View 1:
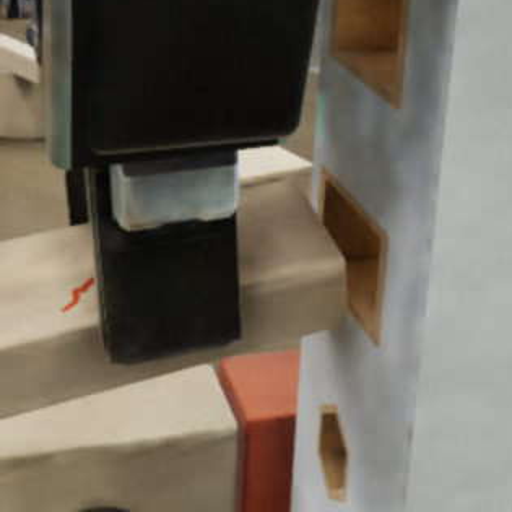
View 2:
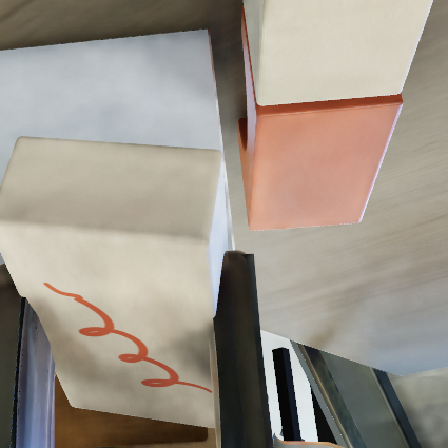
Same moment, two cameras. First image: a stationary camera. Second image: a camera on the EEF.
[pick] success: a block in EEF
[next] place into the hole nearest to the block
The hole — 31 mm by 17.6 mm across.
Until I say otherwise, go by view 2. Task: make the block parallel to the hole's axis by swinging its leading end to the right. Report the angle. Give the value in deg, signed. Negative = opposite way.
-1
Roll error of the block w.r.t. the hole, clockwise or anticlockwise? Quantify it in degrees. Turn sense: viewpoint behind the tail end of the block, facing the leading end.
clockwise, 12 degrees
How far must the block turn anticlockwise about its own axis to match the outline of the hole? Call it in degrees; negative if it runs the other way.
12
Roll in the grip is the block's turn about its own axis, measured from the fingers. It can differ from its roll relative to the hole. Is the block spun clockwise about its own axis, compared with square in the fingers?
yes
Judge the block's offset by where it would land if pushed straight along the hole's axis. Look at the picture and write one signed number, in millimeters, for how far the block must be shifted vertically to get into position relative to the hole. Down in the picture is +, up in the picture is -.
+2 mm
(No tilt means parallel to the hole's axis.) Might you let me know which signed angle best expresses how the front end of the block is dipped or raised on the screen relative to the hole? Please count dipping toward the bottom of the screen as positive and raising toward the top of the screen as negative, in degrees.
+10°
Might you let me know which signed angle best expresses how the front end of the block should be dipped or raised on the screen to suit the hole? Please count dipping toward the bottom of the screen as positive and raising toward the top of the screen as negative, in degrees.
-10°
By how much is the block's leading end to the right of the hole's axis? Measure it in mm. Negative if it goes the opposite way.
6
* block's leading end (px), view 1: (321, 248)
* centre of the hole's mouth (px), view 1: (348, 251)
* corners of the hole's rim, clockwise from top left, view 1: (325, 177), (381, 238), (372, 331), (319, 261)
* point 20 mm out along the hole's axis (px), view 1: (239, 258)
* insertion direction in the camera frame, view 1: [0.89, -0.04, 0.46]
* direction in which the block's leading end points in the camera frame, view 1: [0.89, -0.21, 0.41]
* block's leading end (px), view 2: (153, 379)
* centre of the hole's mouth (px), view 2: (120, 396)
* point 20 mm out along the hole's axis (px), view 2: (106, 369)
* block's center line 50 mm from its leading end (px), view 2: (115, 228)
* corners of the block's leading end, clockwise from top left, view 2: (87, 332), (235, 351), (225, 431), (69, 408)
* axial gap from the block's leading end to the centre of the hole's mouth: 3 mm
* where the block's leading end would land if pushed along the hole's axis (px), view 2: (154, 383)
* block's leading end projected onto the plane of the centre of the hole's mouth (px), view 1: (336, 247)
